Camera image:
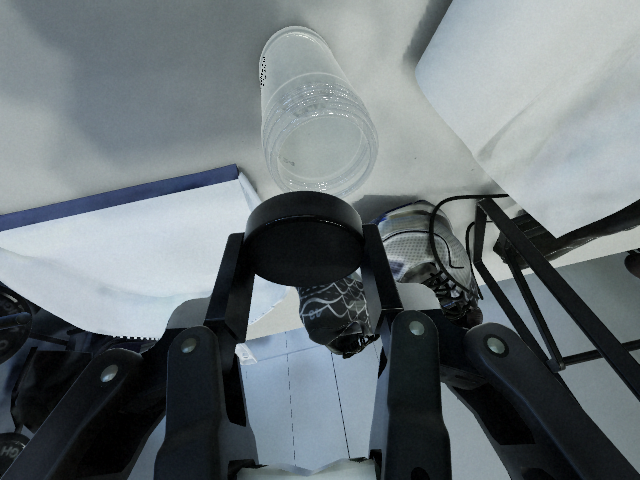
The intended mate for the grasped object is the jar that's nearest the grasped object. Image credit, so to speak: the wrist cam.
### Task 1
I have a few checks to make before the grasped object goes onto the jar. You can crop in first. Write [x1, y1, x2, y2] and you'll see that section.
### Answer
[160, 40, 400, 280]
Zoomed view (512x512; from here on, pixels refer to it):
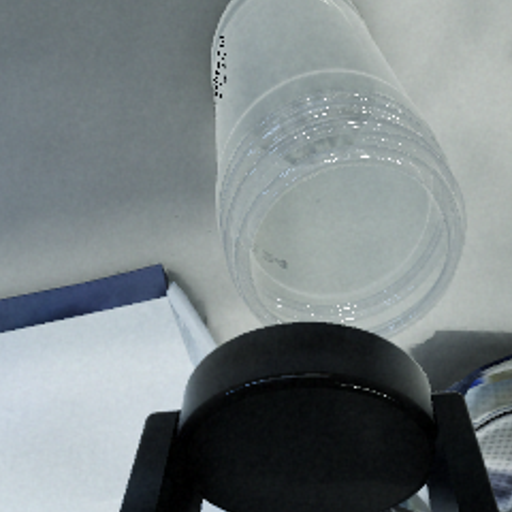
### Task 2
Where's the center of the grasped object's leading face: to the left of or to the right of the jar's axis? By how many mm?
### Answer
Left, 14.2 mm
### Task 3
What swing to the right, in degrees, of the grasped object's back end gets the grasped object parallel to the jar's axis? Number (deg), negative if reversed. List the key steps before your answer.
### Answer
Leading end at x=309, y=415
10 mm back along its center line: x=310, y=455
If it were straight, that would be at x=316, y=454
The difference has a component of 5.9 px to the left
At about 5.18 px/mm, that's 5.9 / 5.18 = 1.1 mm
Its back end leans asin(1.1 / 10) = 6° that way, so its leading end points to the right
=> +6
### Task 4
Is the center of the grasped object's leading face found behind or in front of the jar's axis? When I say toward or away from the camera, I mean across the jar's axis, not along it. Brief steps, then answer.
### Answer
Leading end at x=309, y=415, jar at x=351, y=268
Gap along the axis ≈ 13.3 mm
Pushed straight on, it lands at x=301, y=369
Its miss has a component of 86.4 px away from the viewer
Scale that way ≈ 3.79 px/mm
Offset = 86.4 / 3.79 = 22.8 mm
=> Behind
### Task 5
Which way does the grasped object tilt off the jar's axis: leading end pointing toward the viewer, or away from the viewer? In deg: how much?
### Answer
Away, 1°
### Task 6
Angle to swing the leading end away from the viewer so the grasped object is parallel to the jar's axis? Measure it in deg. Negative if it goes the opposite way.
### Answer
-1
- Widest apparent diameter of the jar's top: 237 px
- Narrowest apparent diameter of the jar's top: 199 px
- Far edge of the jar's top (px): x=364, y=351
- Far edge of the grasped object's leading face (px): x=329, y=479
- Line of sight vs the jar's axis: 36°
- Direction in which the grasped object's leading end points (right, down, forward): [-0.05, -0.79, 0.62]
